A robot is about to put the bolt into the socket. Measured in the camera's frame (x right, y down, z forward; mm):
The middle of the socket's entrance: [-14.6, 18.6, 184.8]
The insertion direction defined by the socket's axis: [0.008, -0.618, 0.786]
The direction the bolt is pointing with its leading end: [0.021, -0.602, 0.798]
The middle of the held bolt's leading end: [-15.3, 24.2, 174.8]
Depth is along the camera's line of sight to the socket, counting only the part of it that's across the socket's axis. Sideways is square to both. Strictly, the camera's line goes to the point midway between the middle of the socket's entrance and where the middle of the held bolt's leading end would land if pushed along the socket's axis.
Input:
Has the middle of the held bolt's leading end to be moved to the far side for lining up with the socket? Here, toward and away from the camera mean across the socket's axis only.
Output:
Yes
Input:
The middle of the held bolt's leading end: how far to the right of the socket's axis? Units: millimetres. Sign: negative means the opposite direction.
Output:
-0.8
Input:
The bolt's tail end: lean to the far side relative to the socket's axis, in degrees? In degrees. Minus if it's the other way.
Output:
-1
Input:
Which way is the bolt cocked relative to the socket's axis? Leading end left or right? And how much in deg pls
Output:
Right, 1 deg
